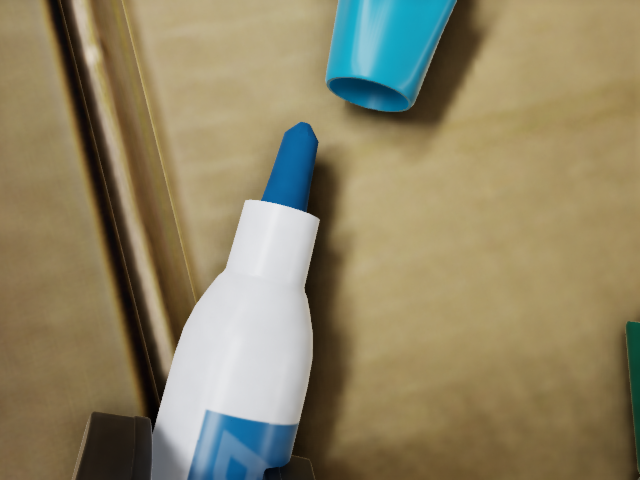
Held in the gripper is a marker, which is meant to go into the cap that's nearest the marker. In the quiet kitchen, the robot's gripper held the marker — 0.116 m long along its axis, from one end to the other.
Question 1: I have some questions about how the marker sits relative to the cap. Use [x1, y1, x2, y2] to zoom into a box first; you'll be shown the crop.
[70, 0, 420, 350]
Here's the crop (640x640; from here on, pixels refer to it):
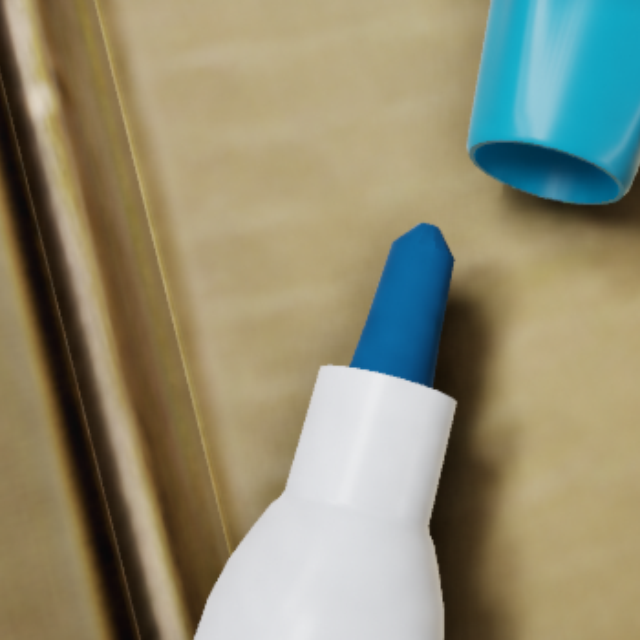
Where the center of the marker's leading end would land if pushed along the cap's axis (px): [452, 144]
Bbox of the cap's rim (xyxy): [474, 142, 619, 202]
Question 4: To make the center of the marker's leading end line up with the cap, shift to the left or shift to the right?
Right
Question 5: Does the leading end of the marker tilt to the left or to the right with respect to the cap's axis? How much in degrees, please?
1 deg left
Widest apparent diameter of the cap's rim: 150 px
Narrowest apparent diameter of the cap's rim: 47 px
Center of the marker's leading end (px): [429, 226]
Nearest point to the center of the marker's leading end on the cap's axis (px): [523, 255]
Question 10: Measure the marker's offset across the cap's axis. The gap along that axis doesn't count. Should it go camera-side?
No.
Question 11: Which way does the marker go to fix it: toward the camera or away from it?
Away from the camera, 0.7 mm.
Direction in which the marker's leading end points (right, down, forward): [0.24, -0.96, 0.11]
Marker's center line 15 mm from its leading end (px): [378, 426]
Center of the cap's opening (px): [546, 173]
